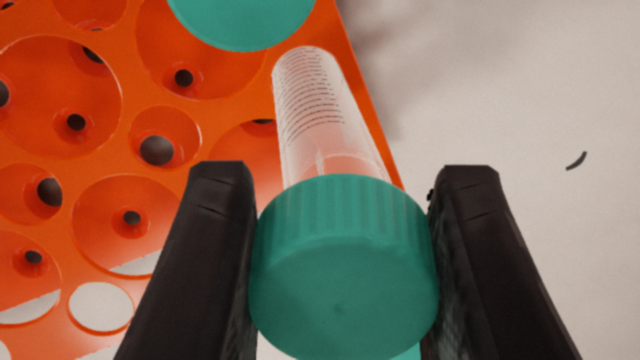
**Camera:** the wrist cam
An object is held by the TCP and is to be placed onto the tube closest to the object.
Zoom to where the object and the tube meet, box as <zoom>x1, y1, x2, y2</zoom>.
<zoom>190, 0, 530, 340</zoom>
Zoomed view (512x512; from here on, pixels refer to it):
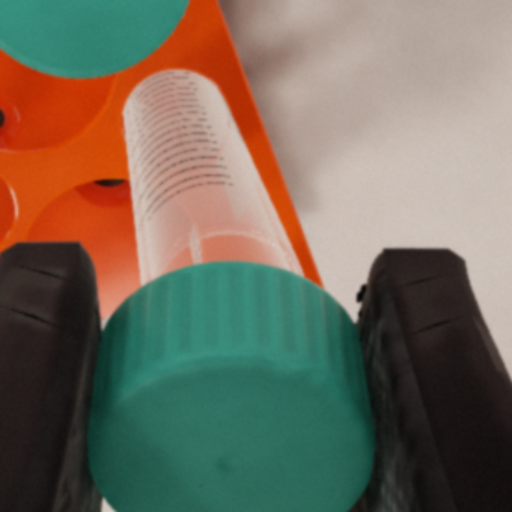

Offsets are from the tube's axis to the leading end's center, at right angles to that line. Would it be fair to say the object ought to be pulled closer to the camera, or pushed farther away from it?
pushed

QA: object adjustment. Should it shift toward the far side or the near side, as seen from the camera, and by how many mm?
Far side, 5 mm

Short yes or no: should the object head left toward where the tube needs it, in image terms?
No

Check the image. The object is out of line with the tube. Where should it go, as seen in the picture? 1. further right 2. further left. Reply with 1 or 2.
1

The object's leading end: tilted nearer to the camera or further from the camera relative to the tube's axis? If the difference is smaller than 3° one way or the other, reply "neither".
nearer

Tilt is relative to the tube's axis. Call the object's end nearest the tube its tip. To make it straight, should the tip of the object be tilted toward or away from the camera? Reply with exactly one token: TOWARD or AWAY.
AWAY

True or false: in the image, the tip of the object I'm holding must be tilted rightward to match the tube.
False

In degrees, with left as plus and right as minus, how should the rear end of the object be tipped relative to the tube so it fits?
-8°

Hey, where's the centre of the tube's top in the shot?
(225, 299)

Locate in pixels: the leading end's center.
(229, 367)

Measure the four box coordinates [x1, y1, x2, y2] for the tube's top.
[143, 223, 306, 371]

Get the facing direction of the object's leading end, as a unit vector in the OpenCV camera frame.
[0.01, -0.59, 0.81]

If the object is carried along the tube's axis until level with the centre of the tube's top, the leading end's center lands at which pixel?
(203, 258)

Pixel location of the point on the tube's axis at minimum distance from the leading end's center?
(256, 415)

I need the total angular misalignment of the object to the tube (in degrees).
13
